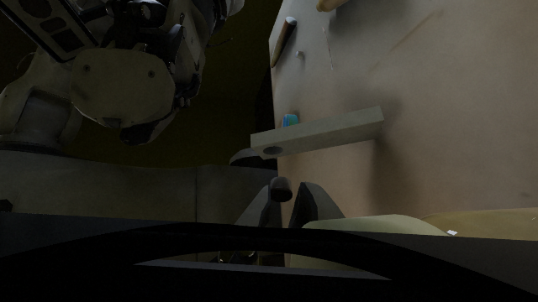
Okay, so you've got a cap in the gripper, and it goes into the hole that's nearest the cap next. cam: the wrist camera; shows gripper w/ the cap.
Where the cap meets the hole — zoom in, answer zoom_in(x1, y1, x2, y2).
zoom_in(230, 110, 340, 220)
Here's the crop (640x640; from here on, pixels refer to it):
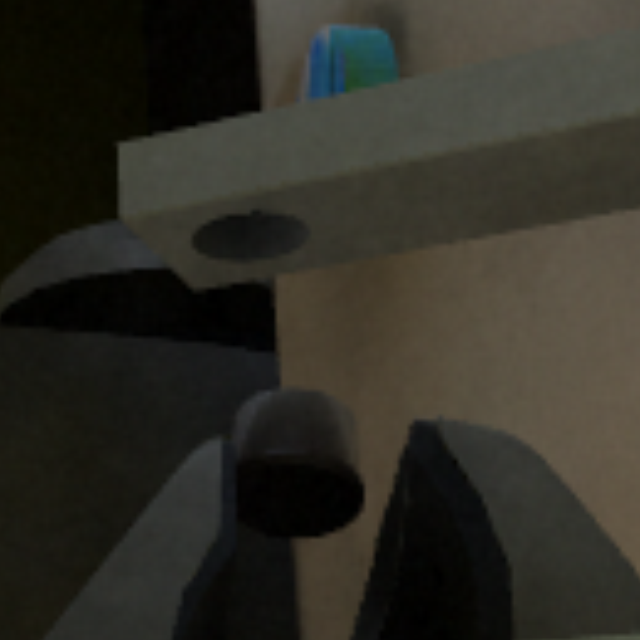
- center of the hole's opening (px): [250, 237]
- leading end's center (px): [295, 426]
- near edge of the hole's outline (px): [247, 212]
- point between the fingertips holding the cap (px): [296, 450]
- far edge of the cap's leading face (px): [295, 461]
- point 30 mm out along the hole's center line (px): [268, 456]
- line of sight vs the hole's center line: 65.8°
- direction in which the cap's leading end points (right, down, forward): [0.07, -0.70, 0.71]
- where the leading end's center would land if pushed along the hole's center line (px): [277, 221]
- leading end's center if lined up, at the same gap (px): [266, 437]
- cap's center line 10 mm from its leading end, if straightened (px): [303, 507]

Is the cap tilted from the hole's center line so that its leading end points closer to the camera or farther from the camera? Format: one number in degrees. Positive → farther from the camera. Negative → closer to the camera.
21.7

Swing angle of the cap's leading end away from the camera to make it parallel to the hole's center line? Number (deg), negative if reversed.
-21.7

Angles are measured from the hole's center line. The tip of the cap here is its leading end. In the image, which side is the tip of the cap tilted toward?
Right
